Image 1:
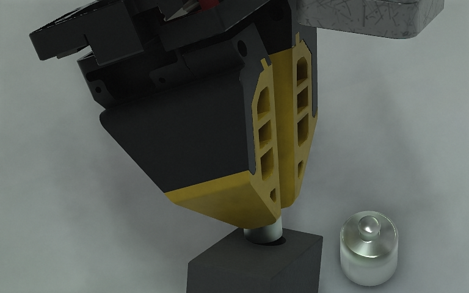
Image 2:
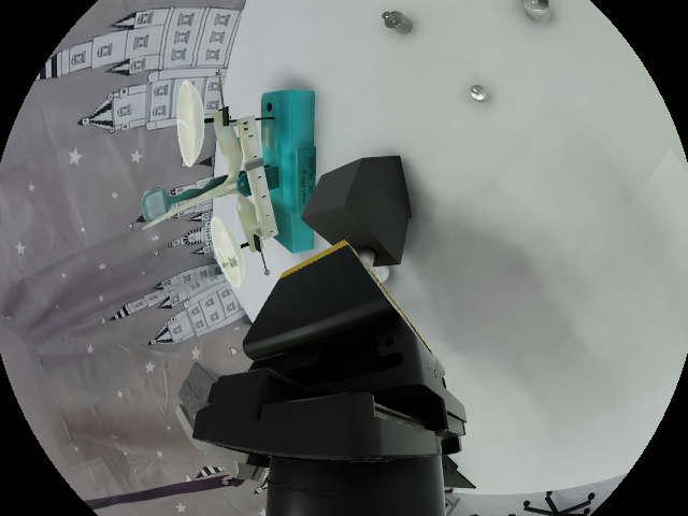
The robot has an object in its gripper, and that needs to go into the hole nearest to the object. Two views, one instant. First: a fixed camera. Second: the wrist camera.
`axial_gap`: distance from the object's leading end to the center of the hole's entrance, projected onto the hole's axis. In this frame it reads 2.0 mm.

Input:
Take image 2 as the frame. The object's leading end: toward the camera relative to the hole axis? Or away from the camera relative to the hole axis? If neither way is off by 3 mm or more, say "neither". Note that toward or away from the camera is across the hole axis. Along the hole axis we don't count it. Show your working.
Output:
Image 2: leading end at (362, 253), hole at (366, 253)
Image 1: leading end at (263, 236), hole at (266, 239)
Let g be the gap along the axis, d the offset away from image 2's camera, and s the offset to the right in image 2
s ≈ -1.8 mm
In image 2 it looks 0.7 mm out along the axis: 0.88 g + 0.48 d = 0.7
In image 1 it looks -1.1 mm across the axis (right is positive): 0.89 d - 0.46 s = -1.1
Solving: g = 2.0 mm, d = -2.2 mm
Final answer: neither
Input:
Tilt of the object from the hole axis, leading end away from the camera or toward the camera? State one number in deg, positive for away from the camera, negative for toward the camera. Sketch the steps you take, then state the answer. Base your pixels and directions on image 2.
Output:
If it were straight, the object would be seen about 62° from end-on
It's seen about 52° from end-on
Its rear end leans 62 - 52 = 10° toward the camera, so its leading end points away from the camera
Final answer: 10
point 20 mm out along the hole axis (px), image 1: (270, 188)
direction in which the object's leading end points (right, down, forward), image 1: [0.09, 0.94, 0.34]
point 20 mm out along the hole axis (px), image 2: (357, 284)
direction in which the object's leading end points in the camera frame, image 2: [0.27, -0.76, 0.59]
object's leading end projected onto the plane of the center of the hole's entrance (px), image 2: (363, 250)
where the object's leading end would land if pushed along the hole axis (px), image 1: (263, 241)
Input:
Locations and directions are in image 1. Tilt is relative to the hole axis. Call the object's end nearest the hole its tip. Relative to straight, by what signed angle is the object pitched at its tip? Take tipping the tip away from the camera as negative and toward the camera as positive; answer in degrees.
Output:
-5°
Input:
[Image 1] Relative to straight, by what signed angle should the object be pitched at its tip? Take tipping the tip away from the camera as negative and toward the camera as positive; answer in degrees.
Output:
+5°
